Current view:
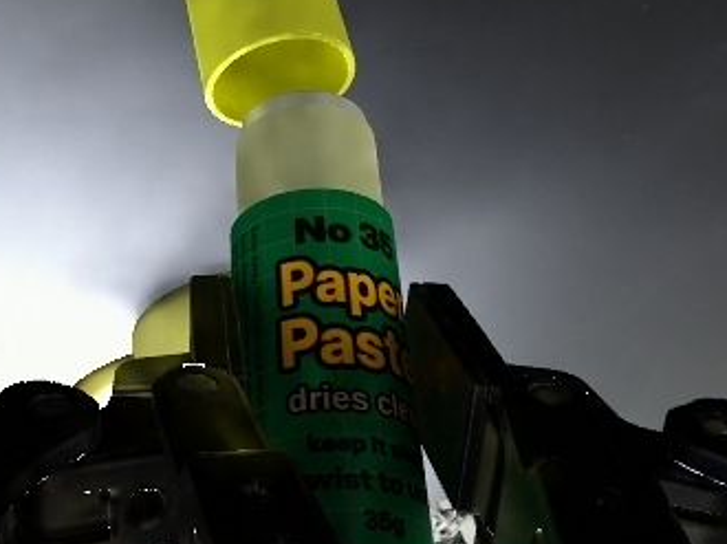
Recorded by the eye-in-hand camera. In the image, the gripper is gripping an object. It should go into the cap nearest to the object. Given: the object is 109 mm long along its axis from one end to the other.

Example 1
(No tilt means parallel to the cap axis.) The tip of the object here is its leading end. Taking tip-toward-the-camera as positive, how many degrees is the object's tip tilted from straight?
-6 degrees

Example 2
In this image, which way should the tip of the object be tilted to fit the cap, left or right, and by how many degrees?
Left, 8 degrees

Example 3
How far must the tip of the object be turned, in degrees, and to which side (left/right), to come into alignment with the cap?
8 degrees, left

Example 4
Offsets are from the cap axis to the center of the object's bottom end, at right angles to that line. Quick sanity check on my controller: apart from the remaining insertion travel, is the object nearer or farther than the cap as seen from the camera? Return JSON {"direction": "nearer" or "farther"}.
{"direction": "farther"}

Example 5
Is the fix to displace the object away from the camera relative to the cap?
No

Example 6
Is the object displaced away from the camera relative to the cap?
Yes

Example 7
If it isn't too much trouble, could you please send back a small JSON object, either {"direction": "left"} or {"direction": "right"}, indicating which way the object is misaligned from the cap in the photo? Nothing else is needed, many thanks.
{"direction": "right"}
